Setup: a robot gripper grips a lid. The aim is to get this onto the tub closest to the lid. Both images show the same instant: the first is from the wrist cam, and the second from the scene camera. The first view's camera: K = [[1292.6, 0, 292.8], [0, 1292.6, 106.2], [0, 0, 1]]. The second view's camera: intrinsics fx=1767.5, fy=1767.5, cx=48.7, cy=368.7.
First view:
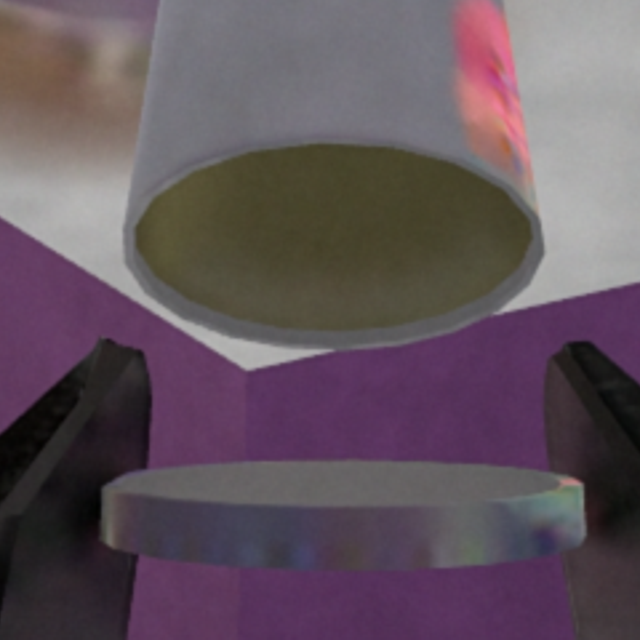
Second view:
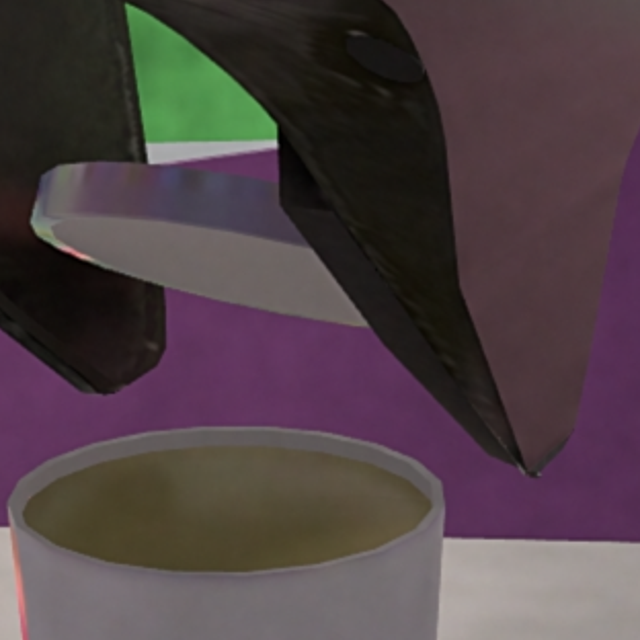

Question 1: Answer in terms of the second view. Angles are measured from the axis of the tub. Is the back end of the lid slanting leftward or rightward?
It slants rightward.
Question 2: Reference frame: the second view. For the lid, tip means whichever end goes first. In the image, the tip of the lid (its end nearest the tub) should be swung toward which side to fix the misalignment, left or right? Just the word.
right
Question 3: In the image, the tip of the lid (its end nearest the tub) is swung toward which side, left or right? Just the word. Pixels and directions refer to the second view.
left
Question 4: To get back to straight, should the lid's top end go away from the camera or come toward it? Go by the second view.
Toward
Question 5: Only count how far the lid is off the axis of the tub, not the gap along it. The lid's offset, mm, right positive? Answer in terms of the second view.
4.1 mm
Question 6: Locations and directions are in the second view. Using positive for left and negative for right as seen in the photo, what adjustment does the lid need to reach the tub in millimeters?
+4.1 mm
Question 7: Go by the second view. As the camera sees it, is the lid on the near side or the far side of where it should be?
the far side
